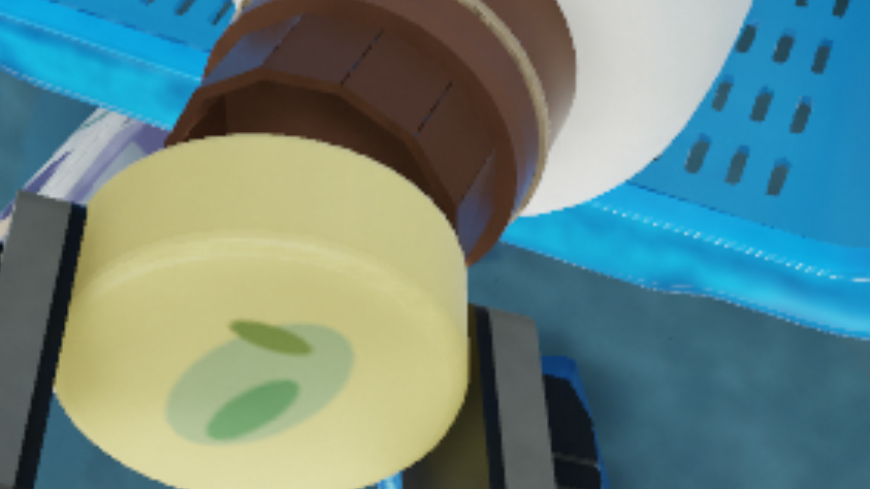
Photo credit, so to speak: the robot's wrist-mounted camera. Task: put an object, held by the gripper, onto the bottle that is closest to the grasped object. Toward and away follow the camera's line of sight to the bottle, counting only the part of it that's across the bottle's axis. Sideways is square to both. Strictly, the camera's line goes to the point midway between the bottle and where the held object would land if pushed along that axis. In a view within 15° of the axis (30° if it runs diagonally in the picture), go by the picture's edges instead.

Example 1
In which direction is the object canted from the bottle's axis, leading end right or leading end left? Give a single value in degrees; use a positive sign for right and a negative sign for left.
-22

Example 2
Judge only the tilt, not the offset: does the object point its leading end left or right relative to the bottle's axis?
left
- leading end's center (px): (268, 271)
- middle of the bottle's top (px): (309, 208)
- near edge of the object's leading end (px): (355, 144)
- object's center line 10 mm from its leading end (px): (261, 347)
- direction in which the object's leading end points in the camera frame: [0.00, -0.71, 0.70]
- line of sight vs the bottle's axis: 44 deg
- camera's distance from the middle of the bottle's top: 18.6 cm
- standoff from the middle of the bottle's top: 10.9 mm
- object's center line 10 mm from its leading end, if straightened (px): (224, 332)
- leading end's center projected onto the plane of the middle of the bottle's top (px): (313, 210)
